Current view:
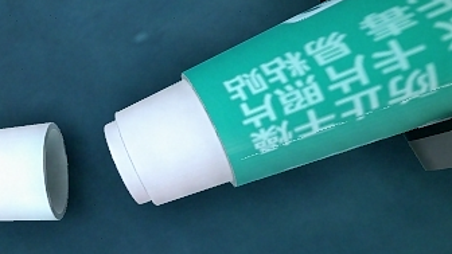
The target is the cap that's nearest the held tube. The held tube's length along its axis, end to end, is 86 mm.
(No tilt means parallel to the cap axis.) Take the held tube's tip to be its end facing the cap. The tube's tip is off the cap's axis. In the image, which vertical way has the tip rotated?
Down
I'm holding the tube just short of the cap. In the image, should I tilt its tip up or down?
Up
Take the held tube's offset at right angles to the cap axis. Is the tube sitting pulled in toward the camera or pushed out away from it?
Pulled in toward the camera, 7 mm.
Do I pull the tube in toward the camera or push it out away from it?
Push it out away from the camera, 7 mm.
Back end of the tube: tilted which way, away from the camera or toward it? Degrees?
Toward the camera, 6°
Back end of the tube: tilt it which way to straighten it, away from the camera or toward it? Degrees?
Away from the camera, 6°
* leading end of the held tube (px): [122, 164]
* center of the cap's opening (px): [57, 171]
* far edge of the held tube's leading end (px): [128, 162]
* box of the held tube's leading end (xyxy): [103, 125, 140, 204]
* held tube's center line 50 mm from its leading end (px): [445, 31]
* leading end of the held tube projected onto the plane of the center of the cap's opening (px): [50, 169]
